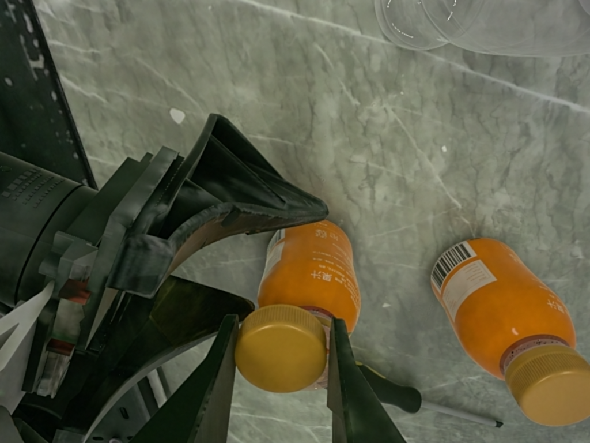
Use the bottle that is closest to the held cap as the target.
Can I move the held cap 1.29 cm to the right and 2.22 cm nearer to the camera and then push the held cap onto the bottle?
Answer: Not yet. That move goes the wrong way. Shift the held cap 1.29 cm to the right and 2.22 cm further from the camera. Then guide it straight on.
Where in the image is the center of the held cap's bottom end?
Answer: (282, 340)
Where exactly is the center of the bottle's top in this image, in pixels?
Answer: (307, 366)
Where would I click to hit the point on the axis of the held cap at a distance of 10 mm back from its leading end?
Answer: (280, 356)
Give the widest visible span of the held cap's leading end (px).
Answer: 88 px
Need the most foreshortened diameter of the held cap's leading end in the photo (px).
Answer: 68 px
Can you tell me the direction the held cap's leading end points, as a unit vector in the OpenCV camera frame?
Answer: [0.03, -0.41, 0.91]
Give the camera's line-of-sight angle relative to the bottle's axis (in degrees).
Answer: 47 degrees
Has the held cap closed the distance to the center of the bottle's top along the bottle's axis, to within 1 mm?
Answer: no
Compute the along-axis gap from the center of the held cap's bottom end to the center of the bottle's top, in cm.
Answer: 0.62 cm
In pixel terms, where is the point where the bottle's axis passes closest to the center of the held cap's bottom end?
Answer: (307, 377)
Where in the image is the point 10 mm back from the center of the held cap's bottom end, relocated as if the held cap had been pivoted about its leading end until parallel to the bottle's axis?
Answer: (280, 356)
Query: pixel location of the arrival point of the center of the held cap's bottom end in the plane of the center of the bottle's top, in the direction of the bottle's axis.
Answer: (283, 330)
